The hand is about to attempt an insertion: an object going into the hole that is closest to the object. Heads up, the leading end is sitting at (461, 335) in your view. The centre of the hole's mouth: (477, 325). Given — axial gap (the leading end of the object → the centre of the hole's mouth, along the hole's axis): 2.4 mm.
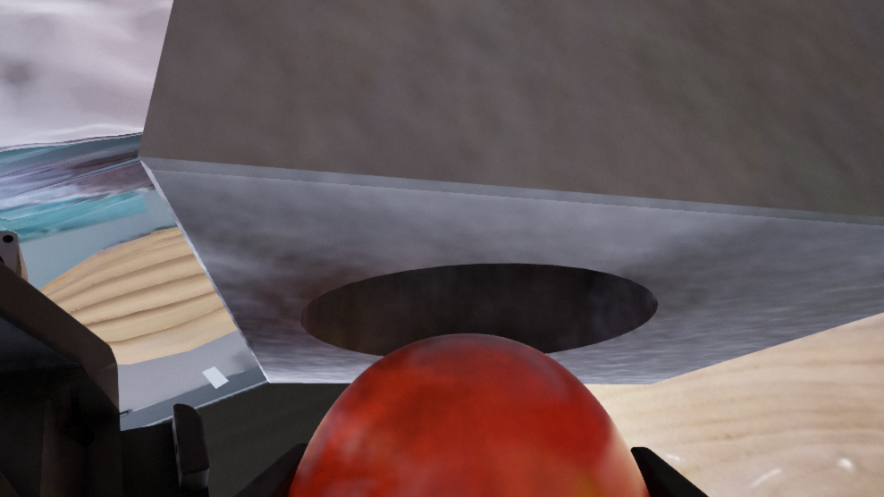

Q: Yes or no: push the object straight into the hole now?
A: No. Swing the object's tail end 5° nearer to the camera, pivoting on its leading end. Move the object 3.0 mm to the right and 2.6 mm further from the camera. Then push it straight in.
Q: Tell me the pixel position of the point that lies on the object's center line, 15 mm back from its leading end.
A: (464, 423)
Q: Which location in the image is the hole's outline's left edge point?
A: (306, 332)
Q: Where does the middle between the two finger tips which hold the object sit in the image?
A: (471, 470)
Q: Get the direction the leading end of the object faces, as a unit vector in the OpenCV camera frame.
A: [-0.03, -0.95, 0.30]
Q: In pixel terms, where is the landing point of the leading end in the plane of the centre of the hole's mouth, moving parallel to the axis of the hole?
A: (461, 322)
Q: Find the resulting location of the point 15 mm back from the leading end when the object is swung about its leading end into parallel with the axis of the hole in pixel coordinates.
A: (464, 423)
